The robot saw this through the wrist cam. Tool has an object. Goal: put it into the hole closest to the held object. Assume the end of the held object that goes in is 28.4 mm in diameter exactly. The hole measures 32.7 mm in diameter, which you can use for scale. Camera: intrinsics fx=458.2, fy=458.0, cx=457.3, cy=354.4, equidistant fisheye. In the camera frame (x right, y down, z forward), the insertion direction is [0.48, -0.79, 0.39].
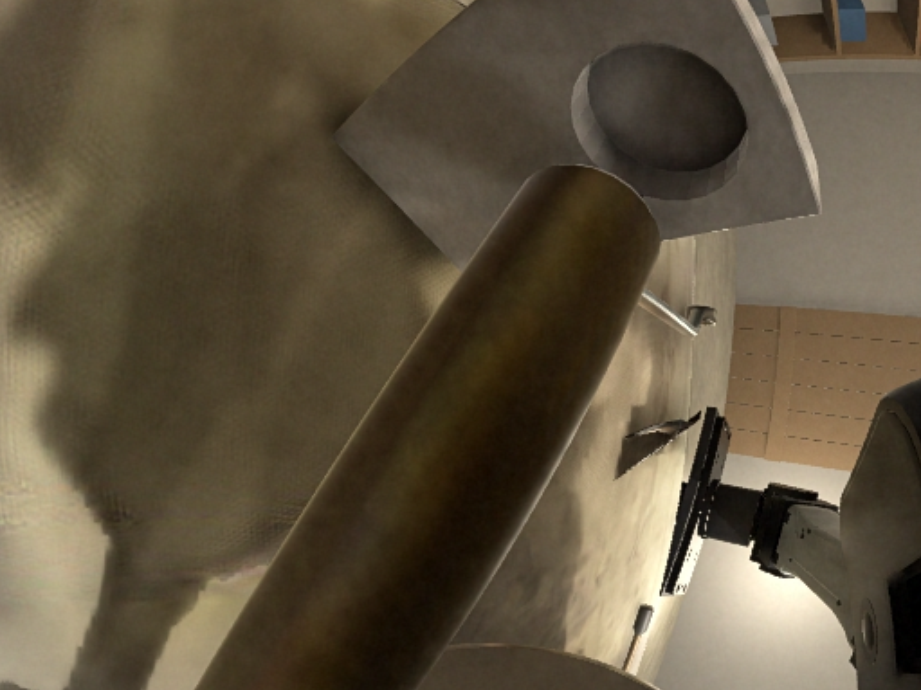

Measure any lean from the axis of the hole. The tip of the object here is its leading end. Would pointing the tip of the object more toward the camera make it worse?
Yes
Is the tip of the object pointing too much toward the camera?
Yes
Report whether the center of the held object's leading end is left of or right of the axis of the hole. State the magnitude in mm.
3.9 mm left
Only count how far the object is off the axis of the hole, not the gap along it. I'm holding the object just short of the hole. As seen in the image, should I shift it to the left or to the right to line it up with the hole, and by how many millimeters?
To the right, 3.9 mm
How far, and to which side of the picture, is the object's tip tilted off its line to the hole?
2° to the right
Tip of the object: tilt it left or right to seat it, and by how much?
Left by 2°
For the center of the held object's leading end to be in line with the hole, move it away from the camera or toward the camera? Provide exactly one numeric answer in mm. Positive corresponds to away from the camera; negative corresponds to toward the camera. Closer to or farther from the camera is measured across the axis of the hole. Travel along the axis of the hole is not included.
-17.8
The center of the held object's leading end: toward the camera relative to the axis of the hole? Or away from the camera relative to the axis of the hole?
away
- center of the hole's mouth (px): (657, 127)
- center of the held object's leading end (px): (593, 215)
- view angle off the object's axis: 49°
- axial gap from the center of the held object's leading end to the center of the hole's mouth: 10.5 mm
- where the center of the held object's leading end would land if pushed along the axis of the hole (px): (609, 185)
